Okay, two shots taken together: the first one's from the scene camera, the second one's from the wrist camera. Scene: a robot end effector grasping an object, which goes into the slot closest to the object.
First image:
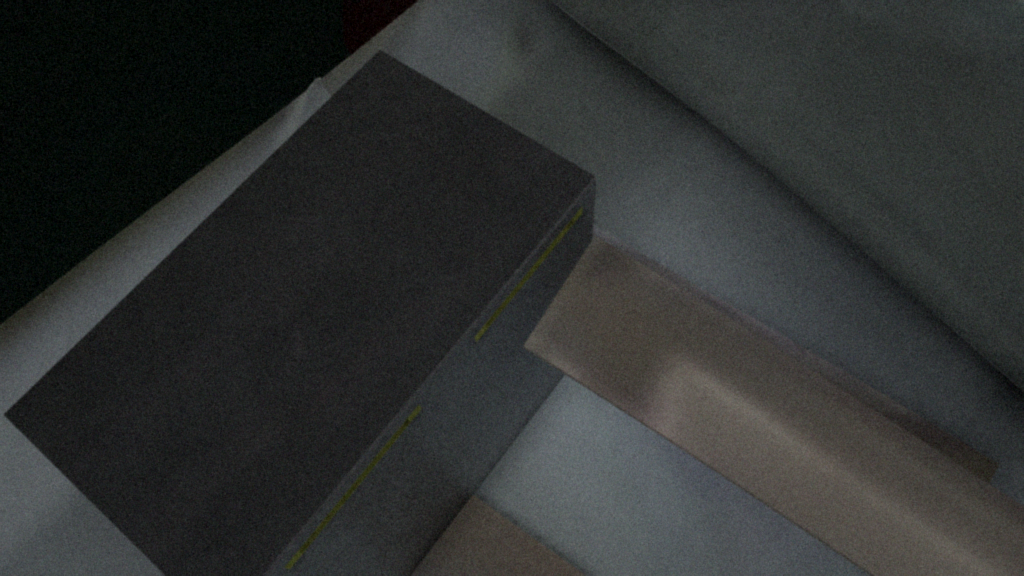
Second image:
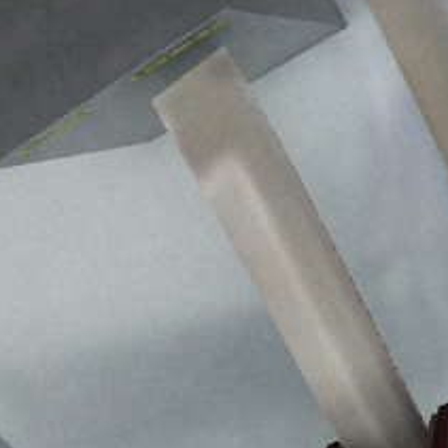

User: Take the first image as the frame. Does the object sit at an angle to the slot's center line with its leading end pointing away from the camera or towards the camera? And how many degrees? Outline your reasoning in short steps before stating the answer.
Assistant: Leading end at (557, 288)
50 mm back along its center line: (817, 450)
If it were straight, that would be at (818, 459)
The difference has a component of 3.8 px away from the camera
At about 0.86 px/mm, that's 3.8 / 0.86 = 4.4 mm
Its back end leans asin(4.4 / 50) = 5° that way, so its leading end points towards the camera
Final answer: Towards, 5 degrees

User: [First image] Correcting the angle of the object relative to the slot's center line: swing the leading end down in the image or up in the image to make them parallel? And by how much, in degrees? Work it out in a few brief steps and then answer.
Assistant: Leading end at (557, 288)
50 mm back along its center line: (817, 450)
If it were straight, that would be at (818, 459)
The difference has a component of 7.2 px up in the image
At about 6.33 px/mm, that's 7.2 / 6.33 = 1.1 mm
Its back end leans asin(1.1 / 50) = 1° that way, so its leading end points down in the image
Final answer: Up, 1 degree
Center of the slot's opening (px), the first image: (530, 272)
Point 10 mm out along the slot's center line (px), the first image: (576, 302)
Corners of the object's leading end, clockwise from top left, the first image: (595, 235), (594, 238), (517, 344), (517, 341)
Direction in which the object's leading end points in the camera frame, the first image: [-0.82, -0.52, 0.22]
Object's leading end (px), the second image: (186, 71)
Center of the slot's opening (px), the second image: (175, 51)
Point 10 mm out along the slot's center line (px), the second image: (192, 87)
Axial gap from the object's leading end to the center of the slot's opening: 5.6 mm
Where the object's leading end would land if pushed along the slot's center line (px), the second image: (176, 51)
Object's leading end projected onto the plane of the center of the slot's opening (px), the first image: (531, 271)

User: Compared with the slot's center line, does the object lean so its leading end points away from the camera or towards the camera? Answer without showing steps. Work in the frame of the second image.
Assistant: Towards
